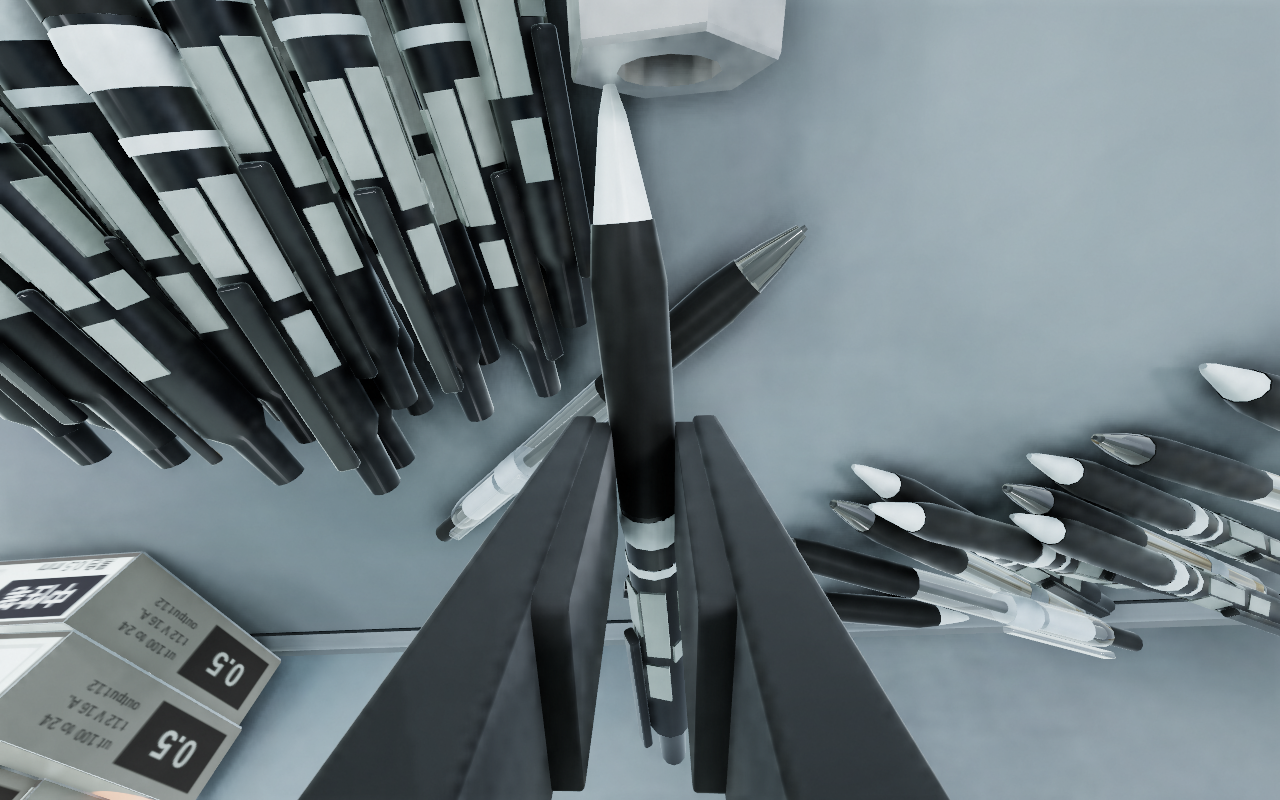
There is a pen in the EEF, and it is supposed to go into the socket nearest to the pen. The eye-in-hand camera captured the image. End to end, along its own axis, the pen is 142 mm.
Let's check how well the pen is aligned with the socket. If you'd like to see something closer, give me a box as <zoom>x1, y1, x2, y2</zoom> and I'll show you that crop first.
<zoom>450, 0, 850, 400</zoom>
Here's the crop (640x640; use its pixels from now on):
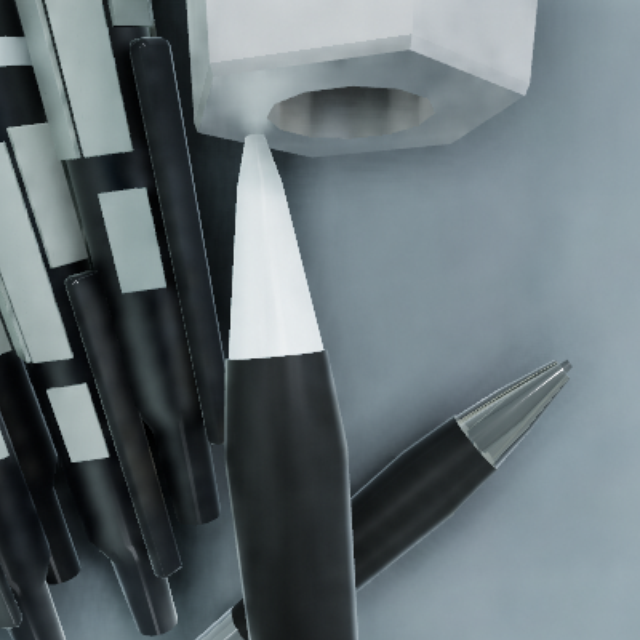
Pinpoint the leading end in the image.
(254, 136)
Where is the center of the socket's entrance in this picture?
(350, 115)
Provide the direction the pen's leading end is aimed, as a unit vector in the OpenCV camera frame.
[-0.09, -0.90, -0.42]
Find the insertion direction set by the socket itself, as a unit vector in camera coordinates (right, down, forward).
[-0.02, -0.92, -0.40]
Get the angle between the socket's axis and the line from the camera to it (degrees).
76°
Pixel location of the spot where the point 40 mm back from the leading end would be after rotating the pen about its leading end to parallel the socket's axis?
(272, 633)
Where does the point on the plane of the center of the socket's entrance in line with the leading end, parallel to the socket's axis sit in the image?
(254, 126)
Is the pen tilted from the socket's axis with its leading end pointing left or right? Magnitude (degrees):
Left, 4°
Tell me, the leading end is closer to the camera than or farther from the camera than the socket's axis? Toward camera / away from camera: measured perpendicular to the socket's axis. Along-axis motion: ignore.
Farther
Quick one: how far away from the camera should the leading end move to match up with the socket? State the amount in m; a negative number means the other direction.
-0.0022
